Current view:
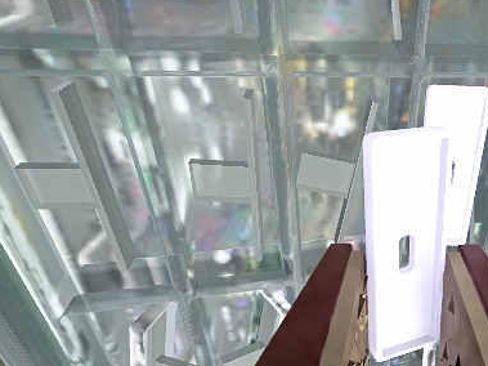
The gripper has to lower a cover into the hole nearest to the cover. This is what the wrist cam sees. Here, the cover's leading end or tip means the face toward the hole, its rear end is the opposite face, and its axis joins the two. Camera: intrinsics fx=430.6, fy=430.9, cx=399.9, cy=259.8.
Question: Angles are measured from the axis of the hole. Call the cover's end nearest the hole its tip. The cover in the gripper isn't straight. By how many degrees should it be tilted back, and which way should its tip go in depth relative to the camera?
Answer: 4.3°, tip toward the camera
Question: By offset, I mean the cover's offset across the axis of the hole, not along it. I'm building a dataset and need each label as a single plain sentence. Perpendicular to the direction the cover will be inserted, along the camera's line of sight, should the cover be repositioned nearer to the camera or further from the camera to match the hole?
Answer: It should be repositioned further from the camera.
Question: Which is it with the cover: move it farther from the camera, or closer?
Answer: Move it farther from the camera, 1.0 mm.
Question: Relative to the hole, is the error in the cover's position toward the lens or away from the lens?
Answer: Toward the lens
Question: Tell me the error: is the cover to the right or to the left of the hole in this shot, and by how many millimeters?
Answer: To the right, 3.3 millimeters
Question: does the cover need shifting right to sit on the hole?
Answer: no
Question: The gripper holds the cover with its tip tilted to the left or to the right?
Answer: The tip is tilted to the left.
